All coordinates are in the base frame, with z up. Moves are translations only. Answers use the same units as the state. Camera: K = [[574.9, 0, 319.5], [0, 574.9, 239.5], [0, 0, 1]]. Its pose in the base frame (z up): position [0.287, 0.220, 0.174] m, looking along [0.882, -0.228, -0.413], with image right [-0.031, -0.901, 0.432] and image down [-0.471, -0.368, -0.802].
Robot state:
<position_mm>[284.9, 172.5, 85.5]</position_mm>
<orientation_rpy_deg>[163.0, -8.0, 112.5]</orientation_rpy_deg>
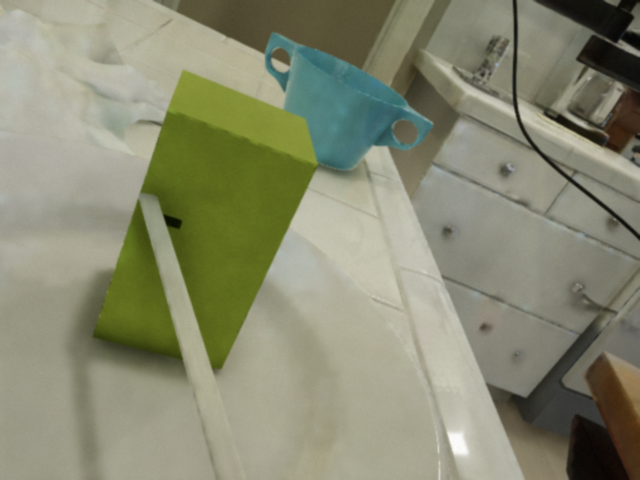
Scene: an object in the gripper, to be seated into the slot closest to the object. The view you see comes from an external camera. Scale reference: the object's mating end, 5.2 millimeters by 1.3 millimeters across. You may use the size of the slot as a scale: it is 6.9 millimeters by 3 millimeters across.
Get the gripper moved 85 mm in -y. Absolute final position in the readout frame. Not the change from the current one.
[284.9, 87.5, 85.5]
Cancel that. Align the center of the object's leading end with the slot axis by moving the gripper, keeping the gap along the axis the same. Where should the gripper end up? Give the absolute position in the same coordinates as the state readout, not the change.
[285.6, 164.8, 79.7]
